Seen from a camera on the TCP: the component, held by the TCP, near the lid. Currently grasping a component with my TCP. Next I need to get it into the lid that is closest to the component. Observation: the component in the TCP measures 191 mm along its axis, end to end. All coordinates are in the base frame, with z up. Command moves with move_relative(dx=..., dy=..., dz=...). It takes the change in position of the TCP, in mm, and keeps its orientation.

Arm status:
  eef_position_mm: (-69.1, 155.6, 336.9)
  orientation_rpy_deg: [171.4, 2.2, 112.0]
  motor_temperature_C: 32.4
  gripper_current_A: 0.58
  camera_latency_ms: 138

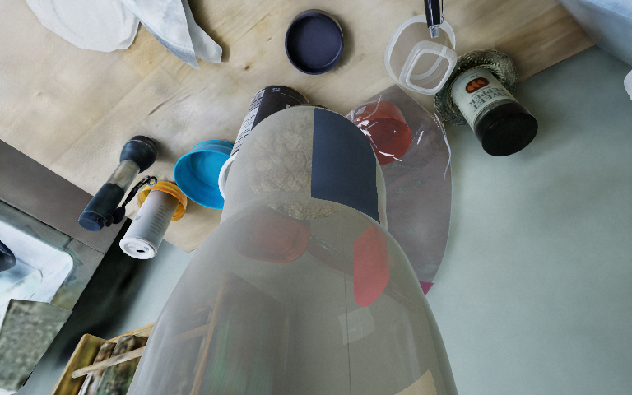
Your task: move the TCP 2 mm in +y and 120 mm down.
move_relative(dx=0.0, dy=2.0, dz=-120.0)
